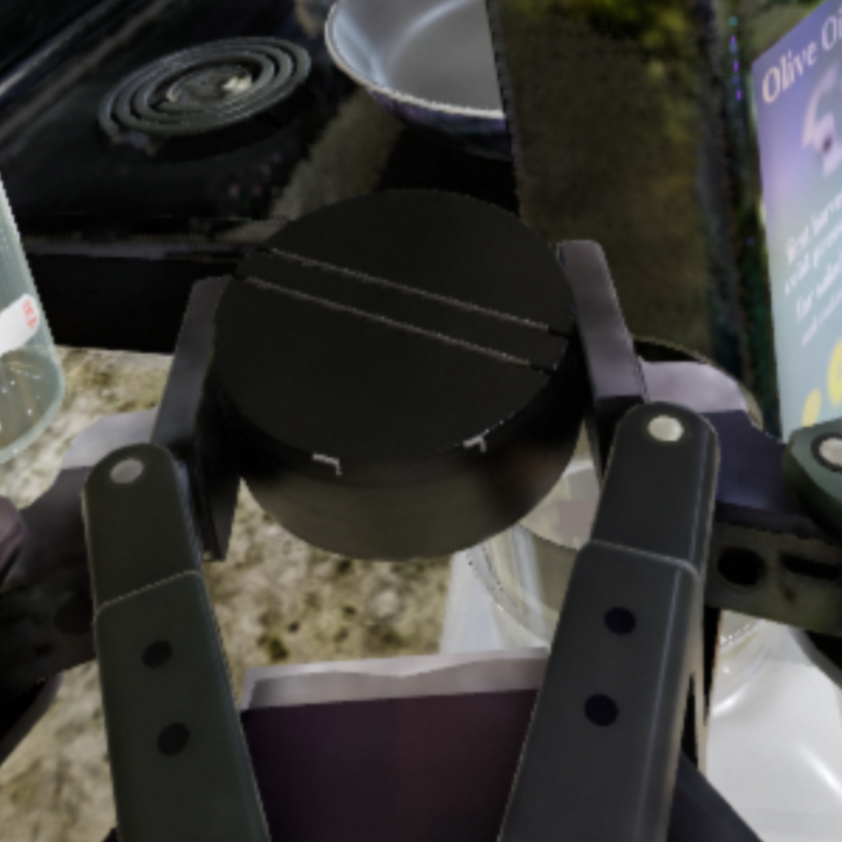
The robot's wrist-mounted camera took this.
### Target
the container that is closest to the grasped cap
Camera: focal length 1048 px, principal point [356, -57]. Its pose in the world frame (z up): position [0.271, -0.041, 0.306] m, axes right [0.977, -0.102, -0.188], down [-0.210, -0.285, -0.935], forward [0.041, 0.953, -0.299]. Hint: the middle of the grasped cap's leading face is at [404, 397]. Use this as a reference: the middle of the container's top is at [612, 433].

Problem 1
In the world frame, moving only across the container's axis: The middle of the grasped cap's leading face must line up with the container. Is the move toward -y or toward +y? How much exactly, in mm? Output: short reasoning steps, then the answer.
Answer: Move to the right ≈ 32.7 mm, along [0.99, -0.11, 0.00]
Move away from the viewer ≈ 9.6 mm, along [0.11, 0.99, 0.00]
y: 32.7 × -0.11 + 9.6 × 0.99 = 5.9 mm
Answer: +y, 5.9 mm

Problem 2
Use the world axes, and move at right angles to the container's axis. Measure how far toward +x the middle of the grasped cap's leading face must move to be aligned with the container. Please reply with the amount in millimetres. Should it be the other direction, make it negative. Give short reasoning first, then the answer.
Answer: Move to the right ≈ 32.7 mm, along [0.99, -0.11, 0.00]
Move away from the viewer ≈ 9.6 mm, along [0.11, 0.99, 0.00]
x: 32.7 × 0.99 + 9.6 × 0.11 = 33.4 mm
Answer: 33.4

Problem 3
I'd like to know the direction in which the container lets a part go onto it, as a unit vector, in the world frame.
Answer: [0.00, 0.00, -1.00]

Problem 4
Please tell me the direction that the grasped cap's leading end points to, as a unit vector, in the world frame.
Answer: [-0.03, 0.12, -0.99]

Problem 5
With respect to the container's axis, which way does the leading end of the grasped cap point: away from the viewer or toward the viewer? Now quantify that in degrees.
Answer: away, 7°

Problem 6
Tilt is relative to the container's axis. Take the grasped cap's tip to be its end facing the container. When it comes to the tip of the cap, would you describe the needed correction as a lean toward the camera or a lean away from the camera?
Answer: Toward

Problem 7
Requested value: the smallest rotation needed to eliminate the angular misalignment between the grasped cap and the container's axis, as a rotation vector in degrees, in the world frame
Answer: [-7, -2, 0]

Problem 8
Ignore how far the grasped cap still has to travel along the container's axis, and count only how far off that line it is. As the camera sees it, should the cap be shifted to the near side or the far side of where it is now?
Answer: the far side

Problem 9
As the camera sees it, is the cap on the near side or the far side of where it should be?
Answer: the near side

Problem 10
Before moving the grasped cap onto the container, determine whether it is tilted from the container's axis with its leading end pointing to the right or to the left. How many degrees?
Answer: left, 3°

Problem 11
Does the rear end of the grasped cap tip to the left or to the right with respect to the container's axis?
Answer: right

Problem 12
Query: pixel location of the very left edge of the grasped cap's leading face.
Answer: [232, 417]

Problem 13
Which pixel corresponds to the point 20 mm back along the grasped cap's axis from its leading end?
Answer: [388, 302]

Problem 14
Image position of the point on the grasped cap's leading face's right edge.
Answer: [579, 377]

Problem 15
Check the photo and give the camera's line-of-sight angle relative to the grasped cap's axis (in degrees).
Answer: 42°

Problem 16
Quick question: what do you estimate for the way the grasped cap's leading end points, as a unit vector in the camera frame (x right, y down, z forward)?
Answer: [0.14, 0.90, 0.41]

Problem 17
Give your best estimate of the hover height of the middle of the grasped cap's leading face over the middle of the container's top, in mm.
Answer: 22.1 mm

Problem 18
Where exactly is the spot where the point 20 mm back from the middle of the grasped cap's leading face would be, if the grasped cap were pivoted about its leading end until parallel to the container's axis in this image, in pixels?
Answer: [382, 293]

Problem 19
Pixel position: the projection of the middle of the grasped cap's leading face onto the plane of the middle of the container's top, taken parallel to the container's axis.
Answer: [428, 505]
